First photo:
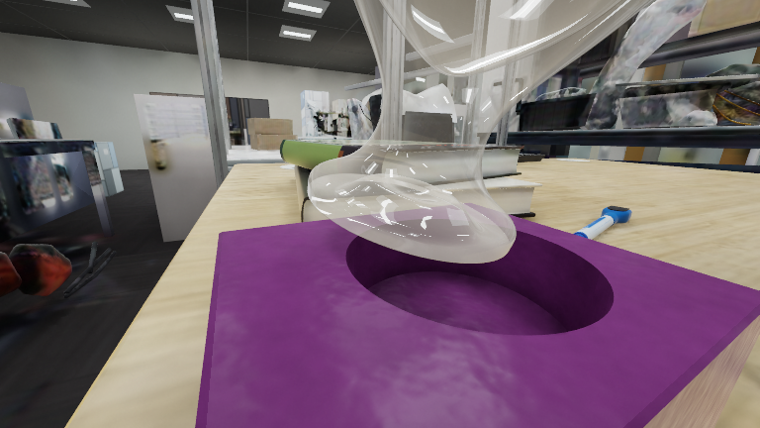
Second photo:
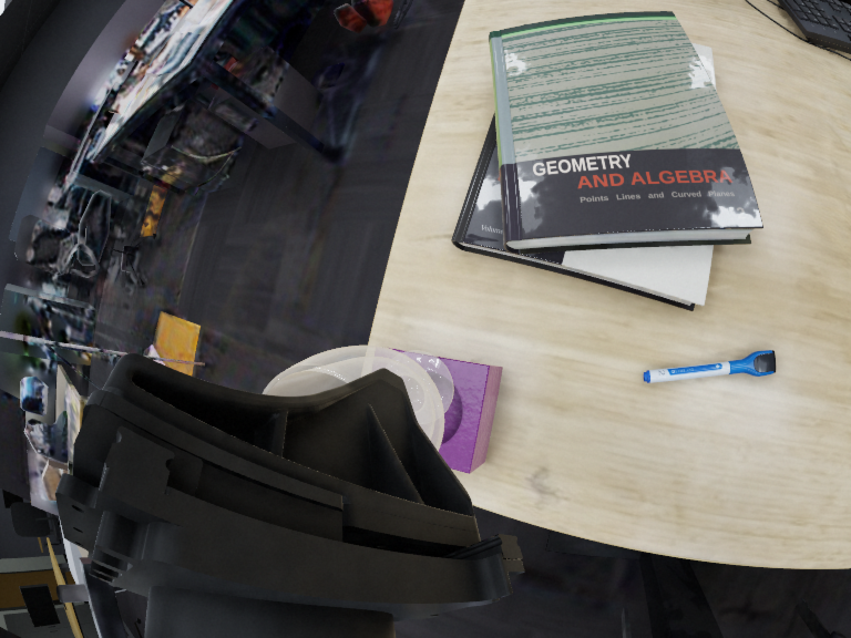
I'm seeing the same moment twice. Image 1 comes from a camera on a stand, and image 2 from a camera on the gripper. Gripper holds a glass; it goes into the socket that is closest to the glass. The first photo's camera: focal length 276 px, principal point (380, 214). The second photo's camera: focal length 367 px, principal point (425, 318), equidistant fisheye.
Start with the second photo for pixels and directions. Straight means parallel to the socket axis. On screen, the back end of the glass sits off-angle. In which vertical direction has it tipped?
Down
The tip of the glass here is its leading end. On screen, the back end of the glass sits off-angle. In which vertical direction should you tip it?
Up
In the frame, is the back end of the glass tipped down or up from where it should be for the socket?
down
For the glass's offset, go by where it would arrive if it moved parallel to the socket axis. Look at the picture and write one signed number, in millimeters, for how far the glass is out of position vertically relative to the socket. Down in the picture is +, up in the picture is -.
-18.0 mm
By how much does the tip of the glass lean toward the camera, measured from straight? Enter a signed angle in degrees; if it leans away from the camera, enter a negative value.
-6°
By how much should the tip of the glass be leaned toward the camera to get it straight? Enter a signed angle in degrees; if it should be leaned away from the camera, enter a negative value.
6°
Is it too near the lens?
No
